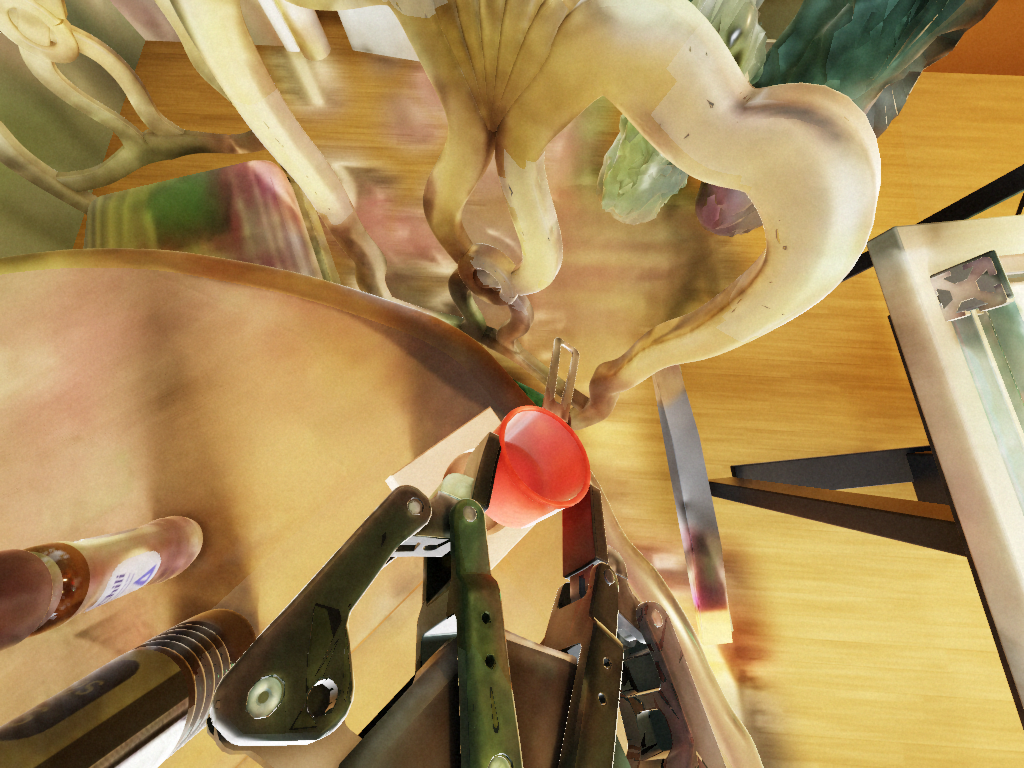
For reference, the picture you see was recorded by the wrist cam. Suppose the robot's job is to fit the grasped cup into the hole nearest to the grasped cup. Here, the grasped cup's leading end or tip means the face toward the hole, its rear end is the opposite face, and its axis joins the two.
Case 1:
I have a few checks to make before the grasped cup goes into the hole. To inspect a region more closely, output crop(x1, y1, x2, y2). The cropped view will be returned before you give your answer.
crop(370, 380, 570, 580)
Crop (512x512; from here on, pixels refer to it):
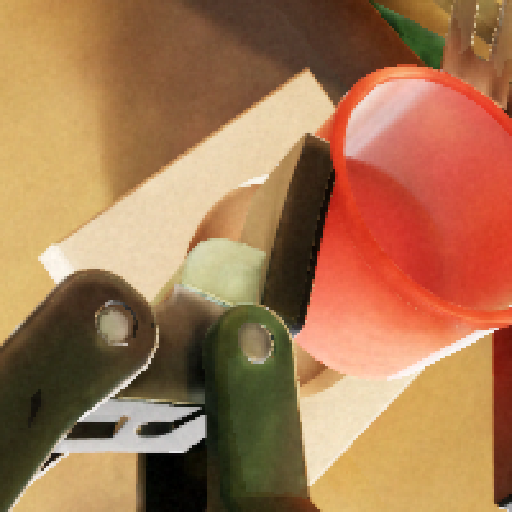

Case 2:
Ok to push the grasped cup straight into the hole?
No. Tilt the grasped cup's rear end 17° down in the image and 12° towards the camera, pivoting on its leading end. Move the grasped cup 2.2 mm down in the image and 5.5 mm towards the camera. Then slide it straight in.

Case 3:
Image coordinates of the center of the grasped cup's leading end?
(358, 259)

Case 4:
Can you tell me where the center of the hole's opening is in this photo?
(288, 281)

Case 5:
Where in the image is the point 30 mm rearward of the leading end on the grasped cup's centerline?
(439, 195)

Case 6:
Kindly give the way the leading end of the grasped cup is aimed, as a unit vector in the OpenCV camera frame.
[-0.51, 0.58, 0.64]

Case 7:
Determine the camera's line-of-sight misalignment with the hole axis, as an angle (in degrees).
19°

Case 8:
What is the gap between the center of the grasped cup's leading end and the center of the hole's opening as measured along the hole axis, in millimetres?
29.6 mm

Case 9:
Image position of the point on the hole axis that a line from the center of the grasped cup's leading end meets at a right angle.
(335, 274)

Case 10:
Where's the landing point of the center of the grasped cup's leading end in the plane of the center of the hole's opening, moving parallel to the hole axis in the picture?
(309, 268)
